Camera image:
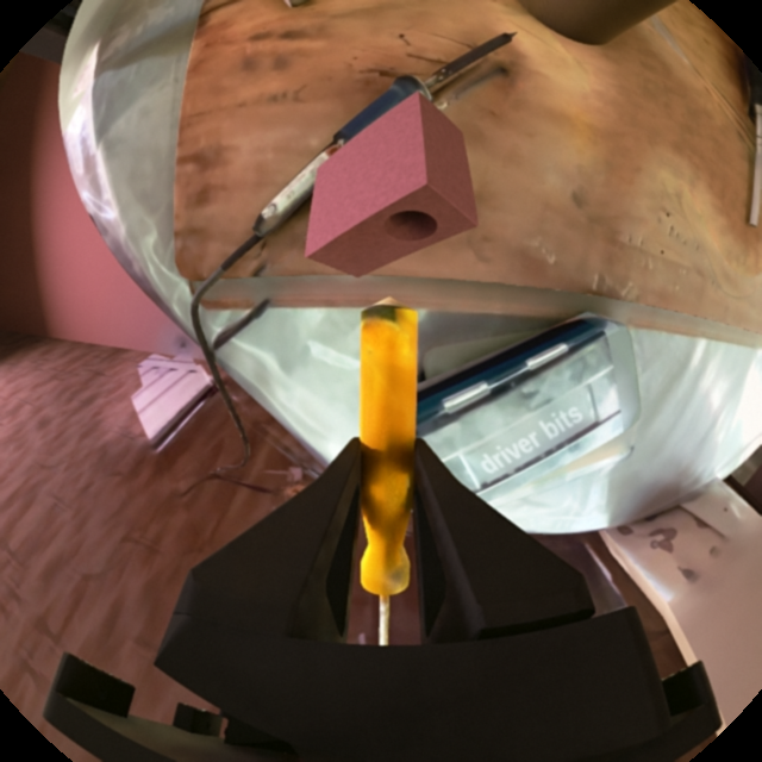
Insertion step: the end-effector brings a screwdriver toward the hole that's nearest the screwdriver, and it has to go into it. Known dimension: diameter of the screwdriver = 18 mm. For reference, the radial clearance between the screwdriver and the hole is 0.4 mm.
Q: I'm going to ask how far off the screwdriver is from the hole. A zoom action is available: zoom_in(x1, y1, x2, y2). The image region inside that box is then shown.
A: zoom_in(150, 120, 560, 530)
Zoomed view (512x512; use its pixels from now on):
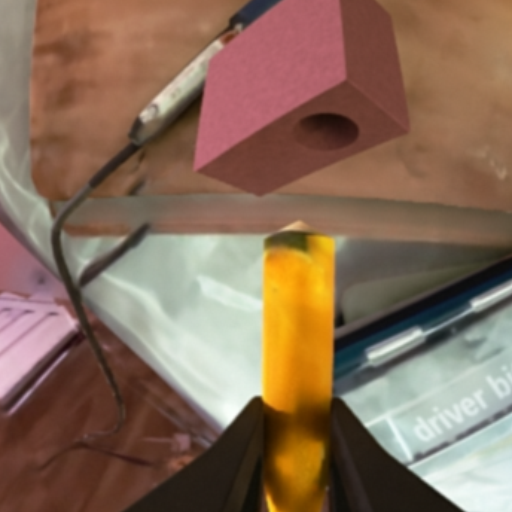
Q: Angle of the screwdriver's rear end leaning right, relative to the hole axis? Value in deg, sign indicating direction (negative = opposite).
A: 0
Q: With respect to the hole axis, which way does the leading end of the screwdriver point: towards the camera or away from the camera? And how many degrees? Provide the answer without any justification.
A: Towards, 13 deg
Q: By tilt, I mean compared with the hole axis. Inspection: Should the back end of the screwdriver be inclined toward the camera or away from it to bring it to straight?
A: The back end should be inclined 13° toward the camera.
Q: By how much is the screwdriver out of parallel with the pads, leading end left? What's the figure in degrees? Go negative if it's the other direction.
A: 0
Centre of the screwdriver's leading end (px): (299, 220)
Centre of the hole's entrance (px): (325, 132)
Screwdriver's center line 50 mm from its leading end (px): (296, 413)
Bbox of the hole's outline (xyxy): [292, 112, 359, 150]
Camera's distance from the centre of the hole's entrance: 12.3 cm
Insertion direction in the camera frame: [0.02, -0.99, 0.16]
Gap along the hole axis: 28 mm
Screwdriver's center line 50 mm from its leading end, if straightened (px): (296, 420)
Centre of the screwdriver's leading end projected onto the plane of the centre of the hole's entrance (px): (299, 132)
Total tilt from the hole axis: 13 deg
